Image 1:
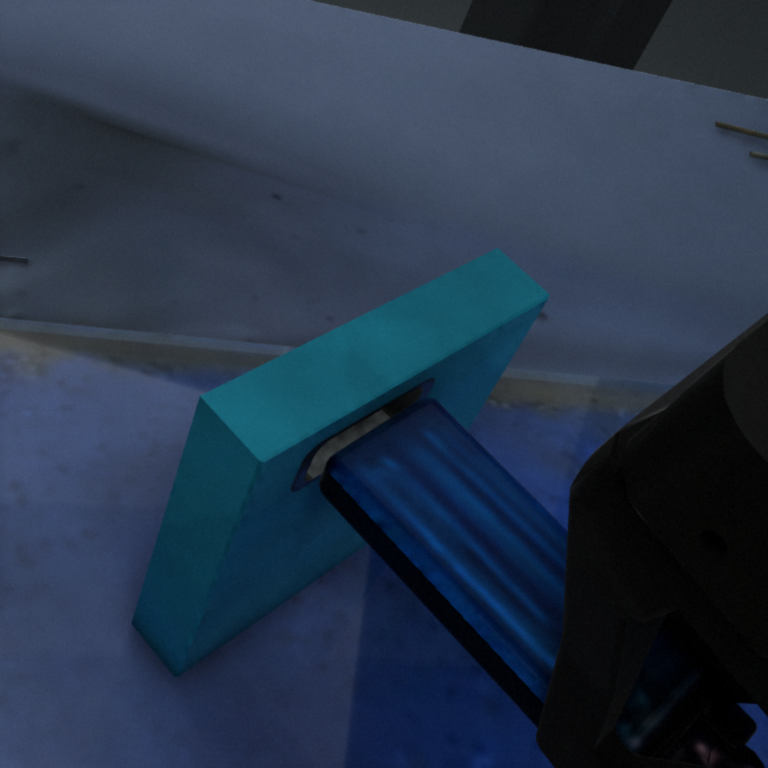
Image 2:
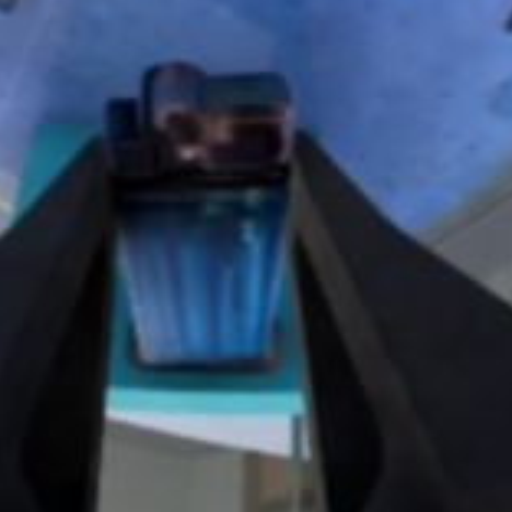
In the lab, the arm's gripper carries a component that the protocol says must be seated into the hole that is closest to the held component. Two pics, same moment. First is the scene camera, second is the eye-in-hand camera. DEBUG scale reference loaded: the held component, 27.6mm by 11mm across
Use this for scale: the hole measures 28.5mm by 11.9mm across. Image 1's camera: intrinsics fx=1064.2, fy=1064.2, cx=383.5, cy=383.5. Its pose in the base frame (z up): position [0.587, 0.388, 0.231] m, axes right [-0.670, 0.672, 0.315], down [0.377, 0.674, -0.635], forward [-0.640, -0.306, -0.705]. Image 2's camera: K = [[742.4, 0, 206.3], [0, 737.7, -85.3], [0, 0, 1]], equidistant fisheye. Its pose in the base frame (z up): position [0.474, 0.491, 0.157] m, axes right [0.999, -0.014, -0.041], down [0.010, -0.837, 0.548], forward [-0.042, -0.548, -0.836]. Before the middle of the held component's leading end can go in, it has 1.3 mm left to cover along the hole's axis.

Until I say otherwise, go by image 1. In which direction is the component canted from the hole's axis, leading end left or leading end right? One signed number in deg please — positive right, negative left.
0

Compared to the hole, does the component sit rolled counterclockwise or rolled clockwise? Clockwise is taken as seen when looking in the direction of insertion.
Counterclockwise

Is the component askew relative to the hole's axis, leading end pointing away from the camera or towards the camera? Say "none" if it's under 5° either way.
none
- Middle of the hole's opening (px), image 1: (365,433)
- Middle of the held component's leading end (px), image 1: (371,436)
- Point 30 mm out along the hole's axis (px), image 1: (480,552)
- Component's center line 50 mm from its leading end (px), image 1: (570,643)
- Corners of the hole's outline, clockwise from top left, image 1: (318,446), (427,382), (406,421), (300,486)
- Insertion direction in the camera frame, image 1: [-0.67, -0.67, 0.31]
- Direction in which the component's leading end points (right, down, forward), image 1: [-0.67, -0.67, 0.32]
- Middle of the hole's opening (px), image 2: (204,344)
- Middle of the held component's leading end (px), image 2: (203,343)
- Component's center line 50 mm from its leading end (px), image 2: (200,228)
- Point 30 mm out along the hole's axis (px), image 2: (202,283)
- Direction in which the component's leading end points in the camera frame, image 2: [0.01, 0.83, 0.55]
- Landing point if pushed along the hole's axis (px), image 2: (203,345)
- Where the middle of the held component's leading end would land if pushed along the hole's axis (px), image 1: (366,431)

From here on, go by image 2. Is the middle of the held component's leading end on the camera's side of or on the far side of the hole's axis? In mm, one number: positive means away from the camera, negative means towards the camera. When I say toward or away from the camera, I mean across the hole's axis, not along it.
-0.3

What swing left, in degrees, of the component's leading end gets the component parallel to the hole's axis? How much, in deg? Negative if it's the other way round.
0

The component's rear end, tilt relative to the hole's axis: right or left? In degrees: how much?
0°
